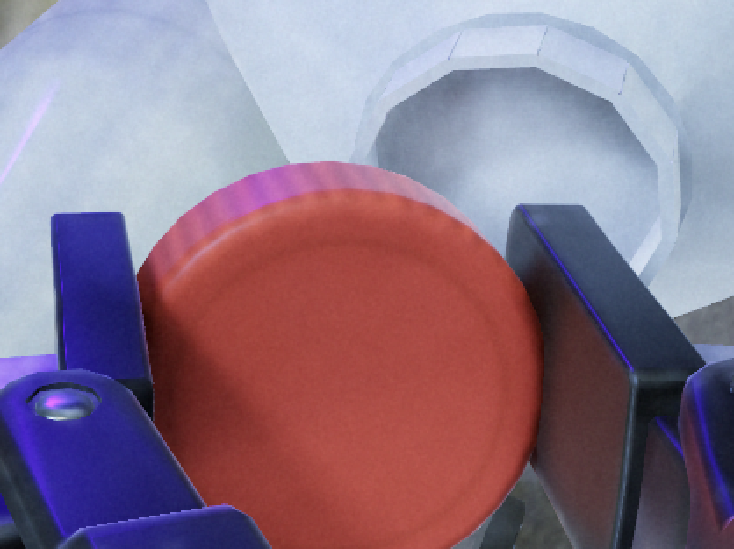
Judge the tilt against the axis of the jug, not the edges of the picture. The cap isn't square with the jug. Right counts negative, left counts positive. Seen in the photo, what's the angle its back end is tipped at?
-19°

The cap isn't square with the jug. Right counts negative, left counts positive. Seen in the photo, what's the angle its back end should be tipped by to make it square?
19°

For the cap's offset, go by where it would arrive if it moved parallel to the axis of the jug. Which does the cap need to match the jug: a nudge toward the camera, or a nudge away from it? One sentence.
It needs a nudge toward the camera.

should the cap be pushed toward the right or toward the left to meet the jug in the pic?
toward the right

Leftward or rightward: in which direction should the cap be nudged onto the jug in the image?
Rightward

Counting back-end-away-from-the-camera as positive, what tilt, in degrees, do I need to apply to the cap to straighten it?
15 degrees
